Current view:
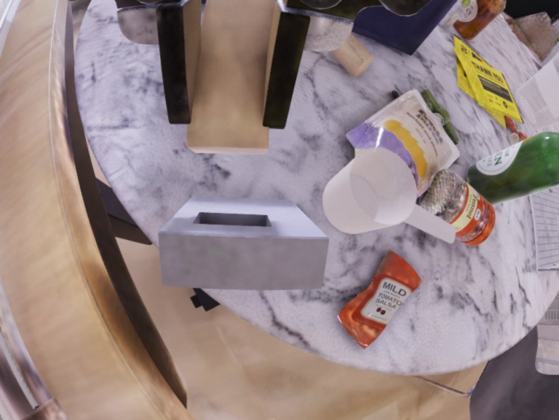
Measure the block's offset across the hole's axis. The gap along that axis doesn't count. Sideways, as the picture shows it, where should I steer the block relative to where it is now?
Further right
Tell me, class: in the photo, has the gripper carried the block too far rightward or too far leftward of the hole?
It has carried it too far leftward.
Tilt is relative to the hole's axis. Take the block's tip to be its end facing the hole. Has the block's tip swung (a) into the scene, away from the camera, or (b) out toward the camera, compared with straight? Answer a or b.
b
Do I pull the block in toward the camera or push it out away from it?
Push it out away from the camera, 2.1 mm.
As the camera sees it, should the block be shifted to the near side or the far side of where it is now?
the far side
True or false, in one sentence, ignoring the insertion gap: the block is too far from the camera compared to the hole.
False, it is not too far from the camera.
